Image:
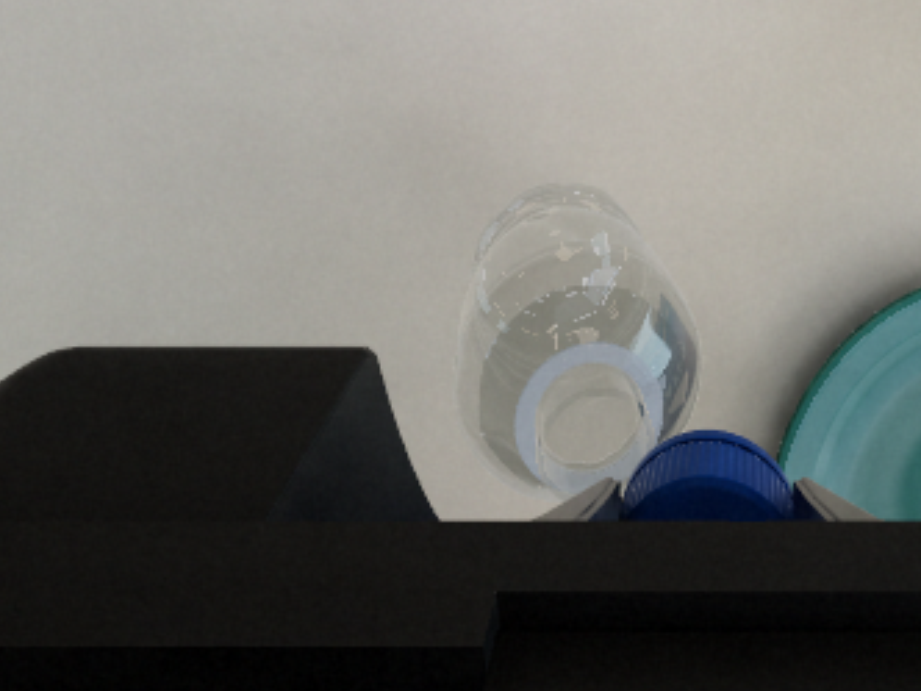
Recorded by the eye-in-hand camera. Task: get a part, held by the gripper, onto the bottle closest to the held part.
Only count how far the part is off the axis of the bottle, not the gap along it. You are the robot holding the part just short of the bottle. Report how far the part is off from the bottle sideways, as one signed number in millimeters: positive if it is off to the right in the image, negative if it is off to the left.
+15.7 mm
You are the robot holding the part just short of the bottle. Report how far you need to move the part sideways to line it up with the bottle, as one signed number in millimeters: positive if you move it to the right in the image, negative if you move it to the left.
-15.7 mm
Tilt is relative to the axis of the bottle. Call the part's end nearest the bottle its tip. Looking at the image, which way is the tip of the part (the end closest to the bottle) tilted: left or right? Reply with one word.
right
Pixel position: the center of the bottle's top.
[596, 447]
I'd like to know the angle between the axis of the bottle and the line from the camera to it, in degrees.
27.0°
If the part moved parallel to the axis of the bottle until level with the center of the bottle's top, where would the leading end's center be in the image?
[674, 432]
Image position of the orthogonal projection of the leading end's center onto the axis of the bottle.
[614, 537]
